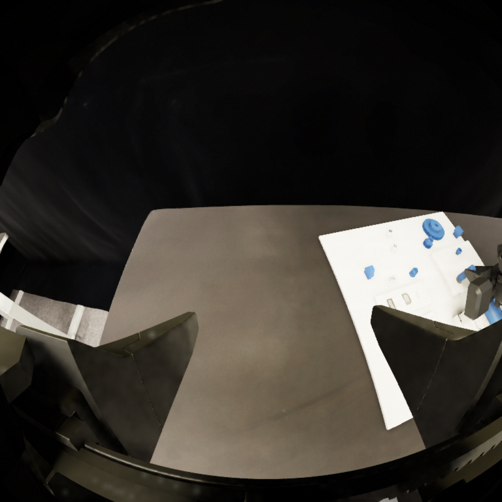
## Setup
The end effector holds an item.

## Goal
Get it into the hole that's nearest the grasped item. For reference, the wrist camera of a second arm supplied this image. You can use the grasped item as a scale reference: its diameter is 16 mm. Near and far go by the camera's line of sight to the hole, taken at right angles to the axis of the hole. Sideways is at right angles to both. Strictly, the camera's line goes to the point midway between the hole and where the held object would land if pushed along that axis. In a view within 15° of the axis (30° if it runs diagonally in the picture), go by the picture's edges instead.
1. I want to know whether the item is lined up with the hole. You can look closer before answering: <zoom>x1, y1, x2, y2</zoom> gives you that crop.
<zoom>402, 220, 502, 320</zoom>
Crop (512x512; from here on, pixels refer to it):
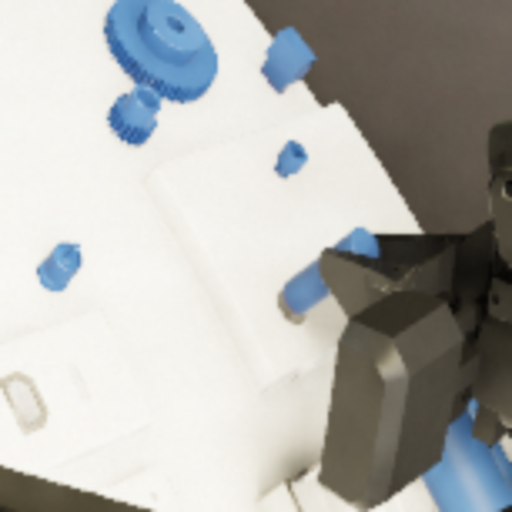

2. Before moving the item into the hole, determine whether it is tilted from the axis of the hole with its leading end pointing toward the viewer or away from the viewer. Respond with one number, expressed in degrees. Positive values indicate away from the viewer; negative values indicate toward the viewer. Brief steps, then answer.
If it were straight, the item would be seen about 51° from end-on
It's seen about 46° from end-on
Its rear end leans 51 - 46 = 5° toward the viewer, so its leading end points away from the viewer
So: 5

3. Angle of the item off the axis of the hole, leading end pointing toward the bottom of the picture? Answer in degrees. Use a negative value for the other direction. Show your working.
Leading end at (296, 297)
30 mm back along its center line: (337, 266)
If it were straight, that would be at (335, 256)
The difference has a component of 8.2 px toward the bottom of the picture
At about 2.42 px/mm, that's 8.2 / 2.42 = 3.4 mm
Its rear end leans asin(3.4 / 30) = 7° that way, so its leading end points toward the top of the picture
So: -7
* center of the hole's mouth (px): (291, 306)
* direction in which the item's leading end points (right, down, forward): [0.14, 0.48, 0.87]
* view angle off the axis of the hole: 50°
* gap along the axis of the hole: 3.5 mm
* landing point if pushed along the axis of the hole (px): (291, 301)
